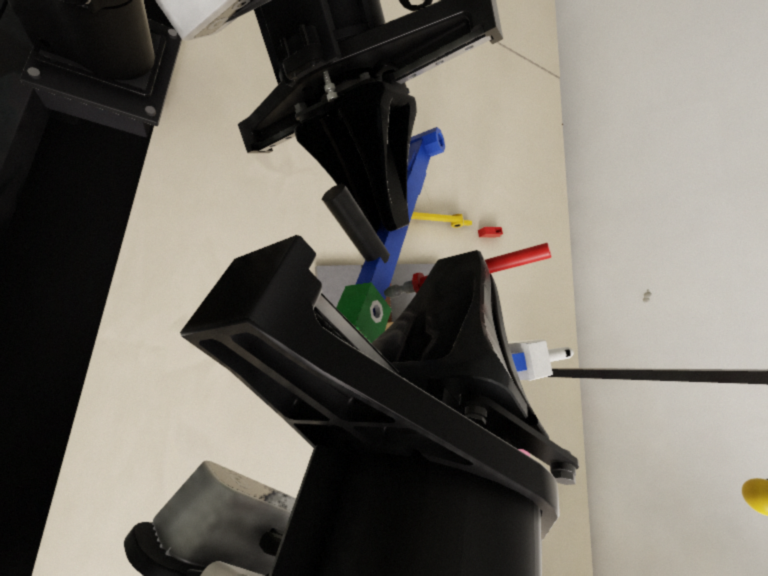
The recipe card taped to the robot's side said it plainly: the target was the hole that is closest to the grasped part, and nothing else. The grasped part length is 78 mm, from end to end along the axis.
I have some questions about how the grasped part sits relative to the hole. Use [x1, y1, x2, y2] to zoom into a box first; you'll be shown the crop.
[330, 250, 430, 350]
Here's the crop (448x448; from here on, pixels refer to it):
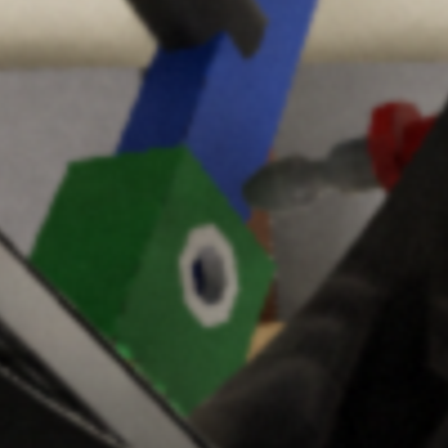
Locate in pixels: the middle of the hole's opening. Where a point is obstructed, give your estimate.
(208, 275)
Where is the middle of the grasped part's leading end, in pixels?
(247, 195)
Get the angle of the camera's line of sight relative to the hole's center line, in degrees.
57
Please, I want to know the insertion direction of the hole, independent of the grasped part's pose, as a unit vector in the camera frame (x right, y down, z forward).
[-0.84, 0.10, 0.52]
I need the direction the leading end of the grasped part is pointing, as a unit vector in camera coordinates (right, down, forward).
[-0.84, 0.23, 0.49]
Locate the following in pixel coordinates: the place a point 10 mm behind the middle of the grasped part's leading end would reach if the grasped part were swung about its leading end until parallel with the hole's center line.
(324, 186)
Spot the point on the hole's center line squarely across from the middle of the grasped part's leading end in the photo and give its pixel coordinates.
(233, 273)
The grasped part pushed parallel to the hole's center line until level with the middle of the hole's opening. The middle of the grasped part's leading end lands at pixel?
(223, 197)
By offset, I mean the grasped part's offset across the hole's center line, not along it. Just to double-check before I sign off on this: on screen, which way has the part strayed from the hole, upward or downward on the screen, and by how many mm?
Upward, 8.6 mm
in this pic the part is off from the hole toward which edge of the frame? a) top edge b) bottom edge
a
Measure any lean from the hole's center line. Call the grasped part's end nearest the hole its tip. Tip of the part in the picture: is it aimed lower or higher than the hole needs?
lower
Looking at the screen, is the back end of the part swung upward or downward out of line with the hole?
upward
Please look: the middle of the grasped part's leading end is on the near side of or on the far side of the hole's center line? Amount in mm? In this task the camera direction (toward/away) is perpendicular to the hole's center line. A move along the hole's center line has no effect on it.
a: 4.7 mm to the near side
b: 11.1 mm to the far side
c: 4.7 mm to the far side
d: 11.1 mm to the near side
c
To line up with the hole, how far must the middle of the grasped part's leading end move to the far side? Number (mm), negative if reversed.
-4.7
